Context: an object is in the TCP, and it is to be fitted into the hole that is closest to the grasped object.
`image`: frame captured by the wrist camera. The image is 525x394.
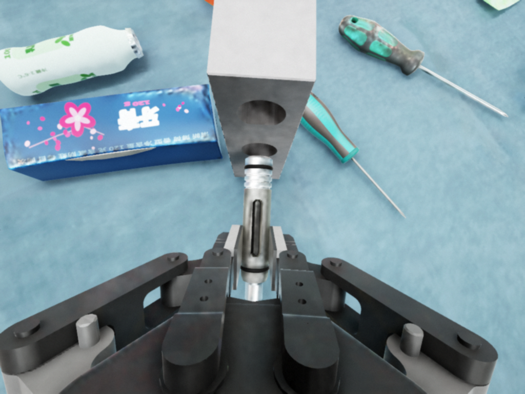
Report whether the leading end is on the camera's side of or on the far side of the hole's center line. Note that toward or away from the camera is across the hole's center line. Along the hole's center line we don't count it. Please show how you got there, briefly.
Leading end at [259, 157], hole at [259, 150]
Gap along the axis ≈ 6.3 mm
Pushed straight in, it lands at [259, 148]
Its miss has a component of 2.4 px towards the camera
Scale that way ≈ 0.6 px/mm
Offset = 2.4 / 0.6 = 4.0 mm
So: camera's side

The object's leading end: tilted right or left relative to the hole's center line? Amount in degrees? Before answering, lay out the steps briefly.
Leading end at [259, 157]
50 mm back along its center line: [255, 236]
If it were straight, that would be at [255, 237]
The difference has a component of 1.0 px right
At about 1.63 px/mm, that's 1.0 / 1.63 = 0.6 mm
Its tail end leans asin(0.6 / 50) = 1° that way, so its leading end points left
So: 1° left

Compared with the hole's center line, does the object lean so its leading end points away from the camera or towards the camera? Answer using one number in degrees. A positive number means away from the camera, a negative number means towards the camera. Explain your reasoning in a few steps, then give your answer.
If it were straight, the object would be seen about 70° from end-on
It's seen about 80° from end-on
Its tail end leans 80 - 70 = 10° away from the camera, so its leading end points towards the camera
So: -10
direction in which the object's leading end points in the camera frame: [0.04, -1.00, 0.02]
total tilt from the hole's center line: 11°
